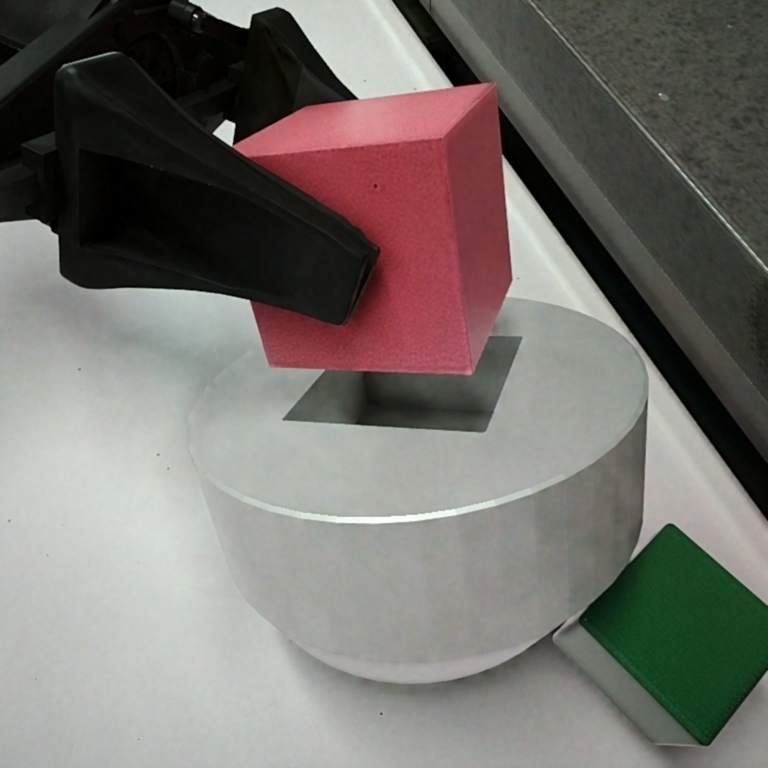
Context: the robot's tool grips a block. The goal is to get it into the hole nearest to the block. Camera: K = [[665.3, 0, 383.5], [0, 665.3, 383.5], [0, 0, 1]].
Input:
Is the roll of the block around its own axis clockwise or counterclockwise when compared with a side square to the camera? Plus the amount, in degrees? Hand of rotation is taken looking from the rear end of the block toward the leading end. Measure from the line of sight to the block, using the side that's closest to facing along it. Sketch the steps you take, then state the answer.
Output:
Across its leading end, its midline runs from [310, 321] to [495, 322]
Square to the camera, that would run from [302, 338] to [495, 305]
So it's rolled about 23° clockwise
So: Clockwise, 23 degrees
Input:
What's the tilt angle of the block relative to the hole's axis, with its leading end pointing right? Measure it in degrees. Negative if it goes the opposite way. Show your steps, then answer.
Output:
Leading end at [398, 321]
50 mm back along its center line: [370, 155]
If it were straight, that would be at [373, 153]
The difference has a component of 3.4 px left
At about 3.7 px/mm, that's 3.4 / 3.7 = 0.9 mm
Its rear end leans asin(0.9 / 50) = 1° that way, so its leading end points right
So: 1
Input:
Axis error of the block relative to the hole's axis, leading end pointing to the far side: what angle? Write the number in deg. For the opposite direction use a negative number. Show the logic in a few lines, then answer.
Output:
If it were straight, the block would be seen about 68° from end-on
It's seen about 64° from end-on
Its rear end leans 68 - 64 = 4° to the near side, so its leading end points to the far side
So: 4
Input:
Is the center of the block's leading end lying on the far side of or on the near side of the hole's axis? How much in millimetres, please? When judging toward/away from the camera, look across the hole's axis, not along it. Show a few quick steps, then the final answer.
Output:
Leading end at [398, 321], hole at [409, 375]
Gap along the axis ≈ 18.8 mm
Pushed straight in, it lands at [406, 376]
Its miss has a component of 0.1 px to the near side
Scale that way ≈ 1.41 px/mm
Offset = 0.1 / 1.41 = 0.1 mm
So: Near side, 0.1 mm
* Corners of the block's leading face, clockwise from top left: [345, 283], [513, 280], [472, 376], [268, 368]
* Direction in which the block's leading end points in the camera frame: [0.16, 0.84, 0.51]
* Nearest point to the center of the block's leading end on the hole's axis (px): [401, 321]
